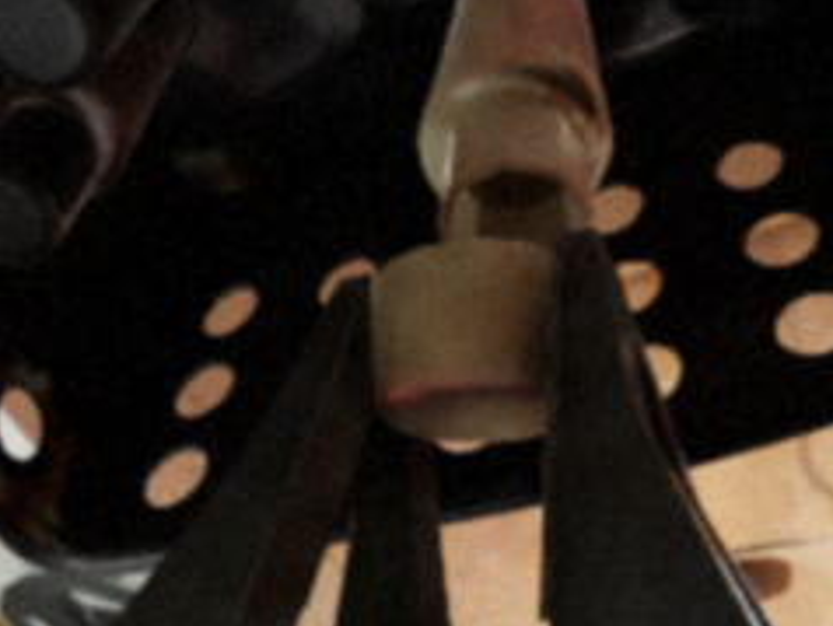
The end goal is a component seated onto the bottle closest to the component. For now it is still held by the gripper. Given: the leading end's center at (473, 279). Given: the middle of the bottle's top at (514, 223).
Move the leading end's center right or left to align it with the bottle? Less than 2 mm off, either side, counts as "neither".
Right

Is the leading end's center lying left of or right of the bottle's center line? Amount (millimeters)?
5.5 mm left

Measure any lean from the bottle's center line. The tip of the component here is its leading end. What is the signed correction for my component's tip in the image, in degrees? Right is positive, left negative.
4°

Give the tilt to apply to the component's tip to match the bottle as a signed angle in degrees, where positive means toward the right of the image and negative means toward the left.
+4°

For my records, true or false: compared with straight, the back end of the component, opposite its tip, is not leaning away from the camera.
False

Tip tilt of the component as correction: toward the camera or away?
As correction, the tip should be tilted 24° away from the camera.

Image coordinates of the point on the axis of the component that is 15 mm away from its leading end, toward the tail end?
(478, 384)

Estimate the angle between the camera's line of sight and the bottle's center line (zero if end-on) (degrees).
37

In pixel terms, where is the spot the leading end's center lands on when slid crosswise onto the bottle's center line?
(515, 279)

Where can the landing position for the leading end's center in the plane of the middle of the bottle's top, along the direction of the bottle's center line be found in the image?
(476, 223)
